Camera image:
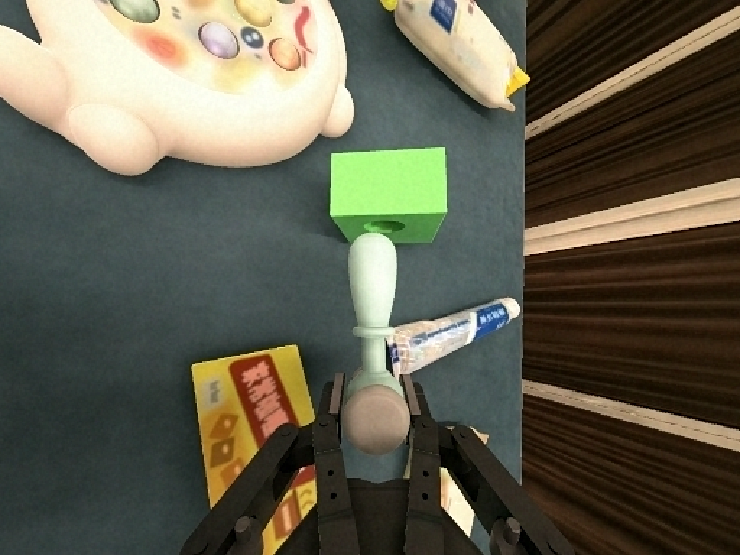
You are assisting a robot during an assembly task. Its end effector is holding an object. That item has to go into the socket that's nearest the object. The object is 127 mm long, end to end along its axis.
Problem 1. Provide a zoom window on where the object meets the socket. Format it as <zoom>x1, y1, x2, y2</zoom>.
<zoom>210, 130, 550, 470</zoom>
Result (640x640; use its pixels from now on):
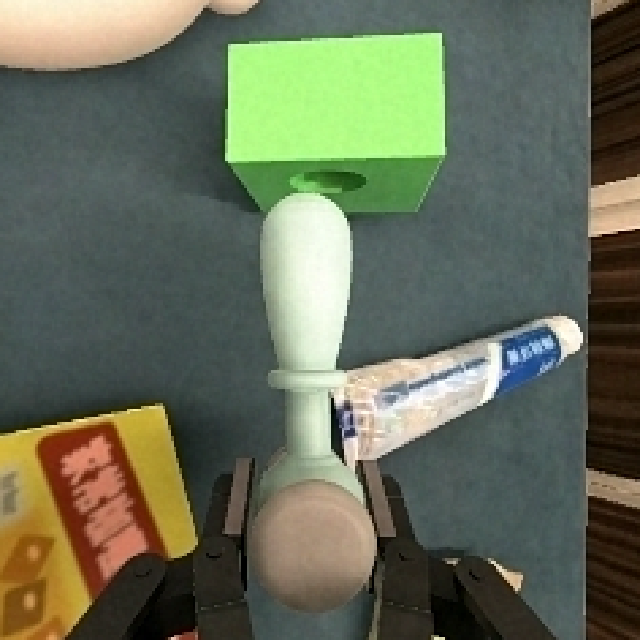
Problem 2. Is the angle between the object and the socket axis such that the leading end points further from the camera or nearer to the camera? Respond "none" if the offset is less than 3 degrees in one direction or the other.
none
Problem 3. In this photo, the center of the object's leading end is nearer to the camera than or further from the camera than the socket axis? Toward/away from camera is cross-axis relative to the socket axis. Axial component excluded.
Nearer
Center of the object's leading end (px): [305, 193]
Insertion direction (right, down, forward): [0.01, -0.99, 0.12]
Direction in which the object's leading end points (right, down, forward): [-0.01, -0.99, 0.14]
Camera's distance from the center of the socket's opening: 22.1 cm
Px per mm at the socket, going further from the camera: 0.7
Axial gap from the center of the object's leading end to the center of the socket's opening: 14 mm
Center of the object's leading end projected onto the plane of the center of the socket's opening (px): [305, 156]
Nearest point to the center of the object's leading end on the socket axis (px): [328, 214]
